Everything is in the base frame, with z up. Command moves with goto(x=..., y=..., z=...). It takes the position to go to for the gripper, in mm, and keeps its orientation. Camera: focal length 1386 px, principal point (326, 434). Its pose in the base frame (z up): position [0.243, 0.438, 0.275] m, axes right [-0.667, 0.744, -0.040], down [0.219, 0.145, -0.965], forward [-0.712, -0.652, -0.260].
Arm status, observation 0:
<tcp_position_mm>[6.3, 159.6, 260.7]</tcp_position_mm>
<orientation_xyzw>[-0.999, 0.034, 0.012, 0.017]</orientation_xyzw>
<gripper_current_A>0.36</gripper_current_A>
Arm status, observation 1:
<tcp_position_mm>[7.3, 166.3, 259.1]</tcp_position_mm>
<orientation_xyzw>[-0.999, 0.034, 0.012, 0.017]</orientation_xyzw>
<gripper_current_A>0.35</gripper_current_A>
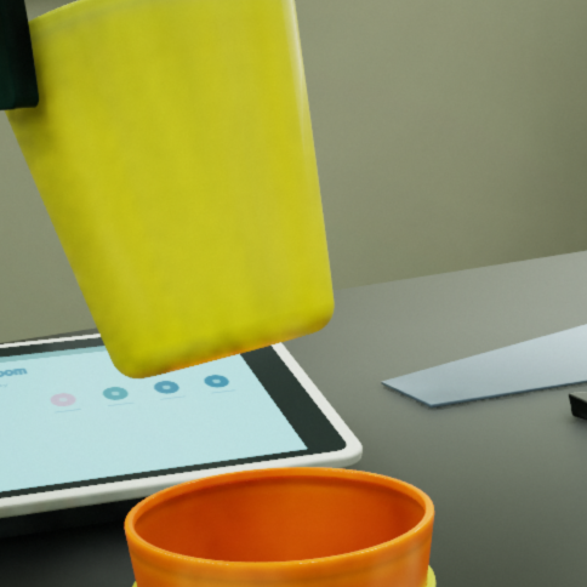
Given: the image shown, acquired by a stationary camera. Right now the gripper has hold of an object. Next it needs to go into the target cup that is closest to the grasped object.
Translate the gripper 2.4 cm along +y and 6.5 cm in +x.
goto(x=72.3, y=190.3, z=259.1)
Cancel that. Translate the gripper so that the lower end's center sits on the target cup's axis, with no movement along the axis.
goto(x=6.8, y=180.6, z=259.1)
